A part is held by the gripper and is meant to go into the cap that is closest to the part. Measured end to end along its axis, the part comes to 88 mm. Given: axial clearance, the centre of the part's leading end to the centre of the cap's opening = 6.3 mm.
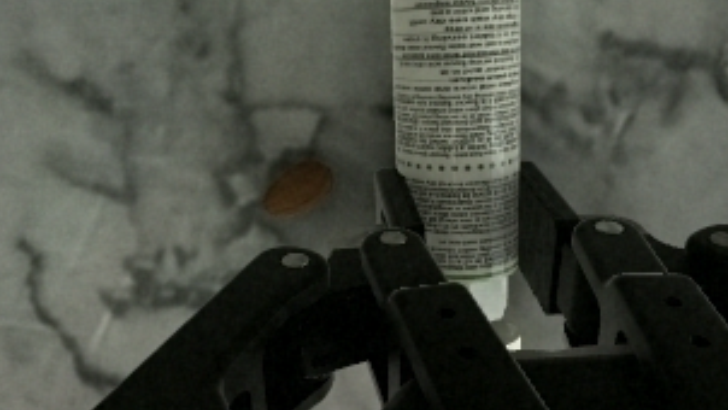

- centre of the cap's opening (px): [461, 329]
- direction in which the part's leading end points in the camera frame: [0.06, 0.97, 0.22]
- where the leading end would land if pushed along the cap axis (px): [459, 330]

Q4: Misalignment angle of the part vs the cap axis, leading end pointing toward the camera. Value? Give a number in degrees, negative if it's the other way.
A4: -7

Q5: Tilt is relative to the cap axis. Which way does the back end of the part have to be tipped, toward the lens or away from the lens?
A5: Away from the lens
